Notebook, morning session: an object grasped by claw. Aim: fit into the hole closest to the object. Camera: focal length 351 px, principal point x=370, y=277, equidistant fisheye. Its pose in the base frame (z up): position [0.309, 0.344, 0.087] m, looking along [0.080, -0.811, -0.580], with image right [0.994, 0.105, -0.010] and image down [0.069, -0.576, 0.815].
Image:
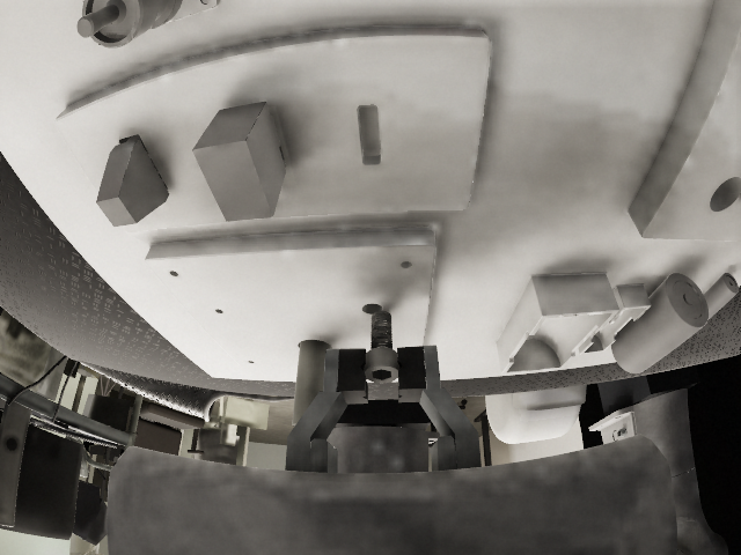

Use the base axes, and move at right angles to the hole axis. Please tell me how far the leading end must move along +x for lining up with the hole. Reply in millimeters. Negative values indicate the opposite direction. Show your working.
Move right ≈ -3.6 mm, along [0.99, 0.12, 0.00]
Move to the far side ≈ -1.8 mm, along [0.12, -0.99, 0.00]
x: -3.6 × 0.99 + -1.8 × 0.12 = -3.8 mm
So: -3.8
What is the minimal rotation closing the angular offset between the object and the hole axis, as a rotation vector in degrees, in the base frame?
[12, 1, 0]
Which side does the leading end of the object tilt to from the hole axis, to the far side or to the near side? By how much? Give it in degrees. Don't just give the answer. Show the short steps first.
If it were straight, the object would be seen about 61° from end-on
It's seen about 49° from end-on
Its tail end leans 61 - 49 = 12° to the near side, so its leading end points to the far side
So: Far side, 12 deg
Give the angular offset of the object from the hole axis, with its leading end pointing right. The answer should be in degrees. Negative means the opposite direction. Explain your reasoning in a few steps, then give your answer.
Leading end at x=381, y=316
20 mm back along its center line: x=381, y=356
If it were straight, that would be at x=381, y=361
The difference has a component of 0.0 px left
At about 2.64 px/mm, that's 0.0 / 2.64 = 0.0 mm
Its tail end leans asin(0.0 / 20) = 0° that way
So: 0
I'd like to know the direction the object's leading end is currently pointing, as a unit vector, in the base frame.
[0.03, -0.21, -0.98]
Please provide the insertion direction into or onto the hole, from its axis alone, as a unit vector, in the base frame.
[0.00, 0.00, -1.00]
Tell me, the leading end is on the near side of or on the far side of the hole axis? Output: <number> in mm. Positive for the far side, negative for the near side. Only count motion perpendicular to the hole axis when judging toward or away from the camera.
1.8
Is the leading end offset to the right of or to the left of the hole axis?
Right
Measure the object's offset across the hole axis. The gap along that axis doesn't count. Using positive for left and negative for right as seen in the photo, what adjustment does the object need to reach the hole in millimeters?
+3.6 mm
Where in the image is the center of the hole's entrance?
x=372, y=309
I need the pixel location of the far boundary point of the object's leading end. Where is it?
x=381, y=322
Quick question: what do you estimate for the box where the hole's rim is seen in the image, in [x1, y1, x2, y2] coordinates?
[362, 303, 382, 314]
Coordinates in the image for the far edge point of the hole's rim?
x=372, y=314
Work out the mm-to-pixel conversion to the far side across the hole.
1.2
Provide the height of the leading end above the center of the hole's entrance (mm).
2.4 mm
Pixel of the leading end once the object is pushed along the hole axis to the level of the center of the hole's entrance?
x=381, y=311
